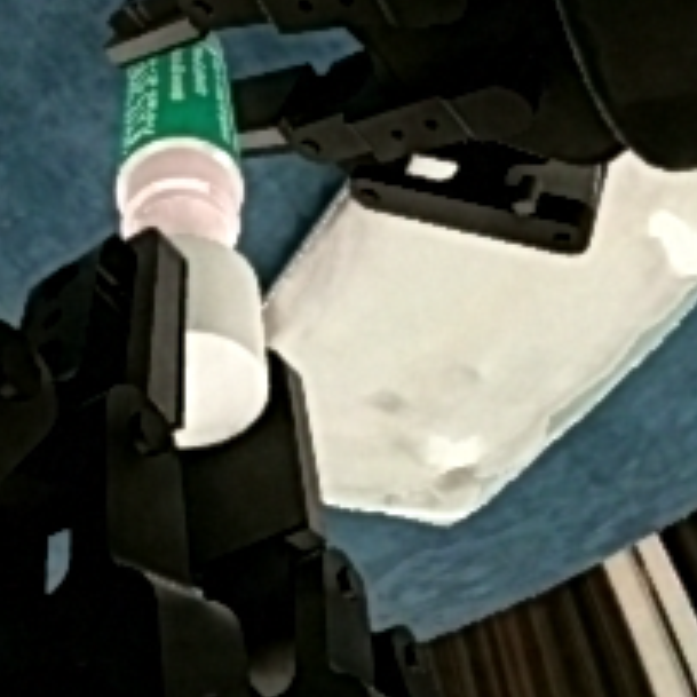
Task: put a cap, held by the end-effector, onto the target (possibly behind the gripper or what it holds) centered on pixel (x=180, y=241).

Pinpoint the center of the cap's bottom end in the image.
(182, 295)
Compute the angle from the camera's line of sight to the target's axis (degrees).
36
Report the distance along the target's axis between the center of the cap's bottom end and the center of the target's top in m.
0.013 m
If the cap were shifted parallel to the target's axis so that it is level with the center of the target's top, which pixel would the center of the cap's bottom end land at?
(181, 250)
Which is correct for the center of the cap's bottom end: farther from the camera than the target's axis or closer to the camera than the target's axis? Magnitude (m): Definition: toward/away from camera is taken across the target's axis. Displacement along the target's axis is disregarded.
0.002 m farther
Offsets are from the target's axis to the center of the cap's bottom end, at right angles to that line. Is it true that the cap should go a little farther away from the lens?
No
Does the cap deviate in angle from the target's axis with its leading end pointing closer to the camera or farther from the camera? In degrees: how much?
1° farther
